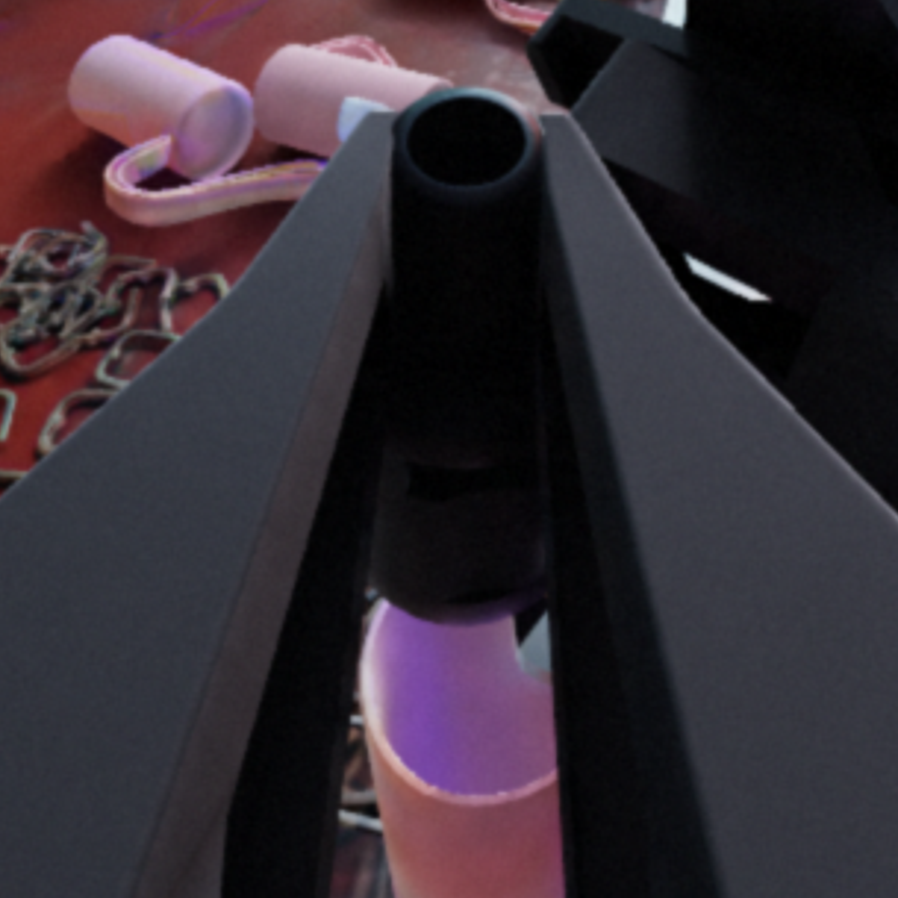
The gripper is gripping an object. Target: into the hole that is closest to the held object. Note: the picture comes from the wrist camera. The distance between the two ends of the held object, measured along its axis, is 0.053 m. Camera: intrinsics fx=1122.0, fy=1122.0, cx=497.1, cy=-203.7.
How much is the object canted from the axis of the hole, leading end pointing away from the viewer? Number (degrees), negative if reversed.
11
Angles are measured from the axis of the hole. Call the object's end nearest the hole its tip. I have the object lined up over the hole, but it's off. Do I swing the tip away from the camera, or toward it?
Toward the camera.
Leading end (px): (464, 490)
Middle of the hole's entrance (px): (487, 658)
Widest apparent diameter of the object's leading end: 257 px
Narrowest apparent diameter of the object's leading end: 248 px
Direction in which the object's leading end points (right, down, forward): [-0.02, 0.88, 0.48]
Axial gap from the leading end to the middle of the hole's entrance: 28.8 mm
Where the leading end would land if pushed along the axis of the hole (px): (487, 673)
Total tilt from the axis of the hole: 12°
